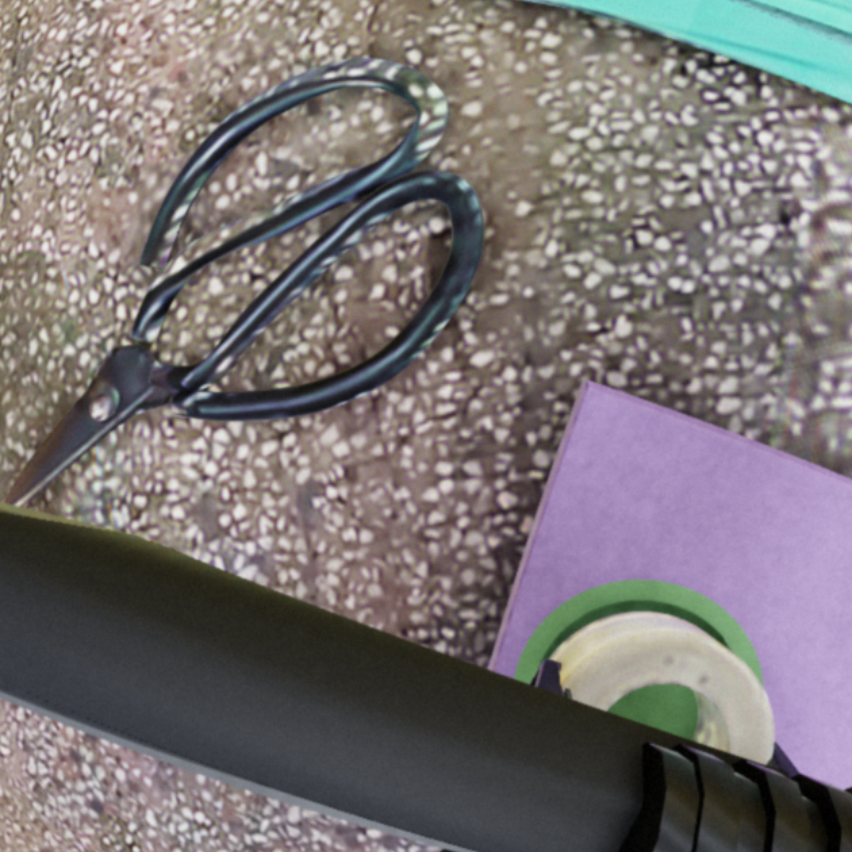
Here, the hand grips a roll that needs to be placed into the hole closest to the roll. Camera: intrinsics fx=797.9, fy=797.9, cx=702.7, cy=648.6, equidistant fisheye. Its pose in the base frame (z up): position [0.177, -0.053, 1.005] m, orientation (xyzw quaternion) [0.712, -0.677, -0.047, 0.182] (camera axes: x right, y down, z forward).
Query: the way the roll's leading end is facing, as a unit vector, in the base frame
[-0.08, 0.12, -0.99]

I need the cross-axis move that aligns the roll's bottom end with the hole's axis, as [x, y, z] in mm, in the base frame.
[-2.6, -2.0, 0.0]

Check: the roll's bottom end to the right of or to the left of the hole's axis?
left

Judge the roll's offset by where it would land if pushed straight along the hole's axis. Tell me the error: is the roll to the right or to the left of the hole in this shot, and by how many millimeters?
To the left, 1.2 millimeters

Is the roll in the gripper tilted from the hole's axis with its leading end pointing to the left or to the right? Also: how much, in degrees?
left, 8 deg

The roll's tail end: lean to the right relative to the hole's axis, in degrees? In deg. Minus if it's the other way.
8

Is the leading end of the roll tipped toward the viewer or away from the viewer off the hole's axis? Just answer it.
away

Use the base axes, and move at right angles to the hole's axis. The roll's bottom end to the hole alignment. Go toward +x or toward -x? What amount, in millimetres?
-x, 2.6 mm

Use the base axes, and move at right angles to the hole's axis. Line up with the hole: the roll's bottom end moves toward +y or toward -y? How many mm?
-y, 2.0 mm

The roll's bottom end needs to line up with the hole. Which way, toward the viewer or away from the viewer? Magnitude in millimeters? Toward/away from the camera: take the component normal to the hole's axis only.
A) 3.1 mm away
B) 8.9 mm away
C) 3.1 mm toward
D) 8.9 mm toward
A

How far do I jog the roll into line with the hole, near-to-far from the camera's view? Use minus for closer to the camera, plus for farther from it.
+3.1 mm

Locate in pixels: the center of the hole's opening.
[639, 702]

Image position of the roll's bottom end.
[637, 717]

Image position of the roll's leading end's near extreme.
[609, 614]

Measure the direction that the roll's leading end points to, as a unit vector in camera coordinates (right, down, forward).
[-0.30, -0.25, 0.92]

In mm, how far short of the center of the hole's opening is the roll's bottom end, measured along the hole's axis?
13.8 mm

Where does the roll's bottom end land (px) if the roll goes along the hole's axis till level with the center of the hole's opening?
[630, 690]
